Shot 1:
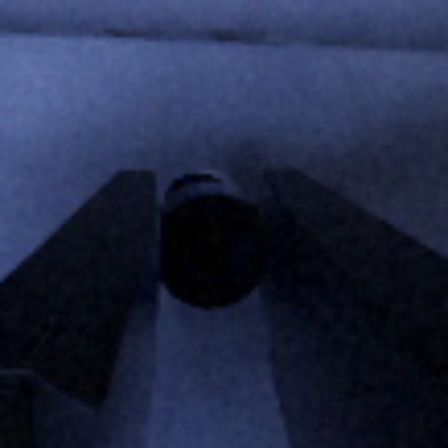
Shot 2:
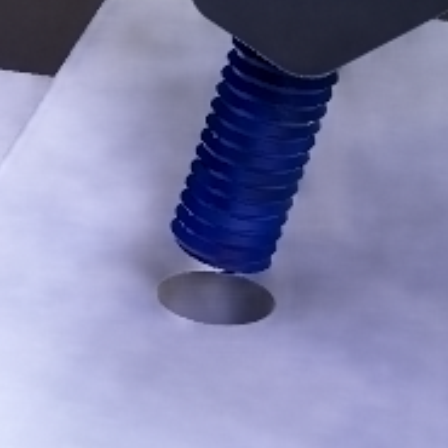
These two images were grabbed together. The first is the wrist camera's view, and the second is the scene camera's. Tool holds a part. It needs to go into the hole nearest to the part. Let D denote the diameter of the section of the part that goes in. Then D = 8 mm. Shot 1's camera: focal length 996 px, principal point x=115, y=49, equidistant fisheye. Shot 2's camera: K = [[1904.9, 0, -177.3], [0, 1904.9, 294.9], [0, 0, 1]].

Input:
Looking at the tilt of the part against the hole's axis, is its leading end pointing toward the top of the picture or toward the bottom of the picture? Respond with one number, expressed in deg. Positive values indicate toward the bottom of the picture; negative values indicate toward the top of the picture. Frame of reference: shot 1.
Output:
-11
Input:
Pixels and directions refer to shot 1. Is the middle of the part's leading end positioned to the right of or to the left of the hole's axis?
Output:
left
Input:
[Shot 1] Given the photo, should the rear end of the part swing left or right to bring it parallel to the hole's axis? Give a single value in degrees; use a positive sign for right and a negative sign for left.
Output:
0
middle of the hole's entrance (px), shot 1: x=210, y=203
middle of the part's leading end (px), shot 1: x=192, y=203
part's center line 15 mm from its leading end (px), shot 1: x=201, y=226
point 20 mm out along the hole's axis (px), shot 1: x=224, y=202
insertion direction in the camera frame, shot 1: [0.01, 0.16, 0.99]
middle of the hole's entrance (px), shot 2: x=215, y=296
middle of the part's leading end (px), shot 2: x=219, y=246
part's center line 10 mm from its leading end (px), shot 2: x=260, y=130
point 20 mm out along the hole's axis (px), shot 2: x=245, y=57
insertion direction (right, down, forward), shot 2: [-0.01, 0.88, 0.47]
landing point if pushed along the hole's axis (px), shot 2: x=211, y=312
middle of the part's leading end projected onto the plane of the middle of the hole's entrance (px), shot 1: x=189, y=203
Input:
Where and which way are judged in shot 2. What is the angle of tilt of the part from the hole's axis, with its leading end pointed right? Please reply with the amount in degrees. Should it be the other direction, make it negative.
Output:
-11
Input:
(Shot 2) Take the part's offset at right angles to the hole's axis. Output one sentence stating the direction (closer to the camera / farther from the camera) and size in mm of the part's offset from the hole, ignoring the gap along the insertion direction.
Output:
The part is 3 mm closer to the camera.
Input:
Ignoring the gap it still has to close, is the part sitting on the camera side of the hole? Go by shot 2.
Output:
Yes
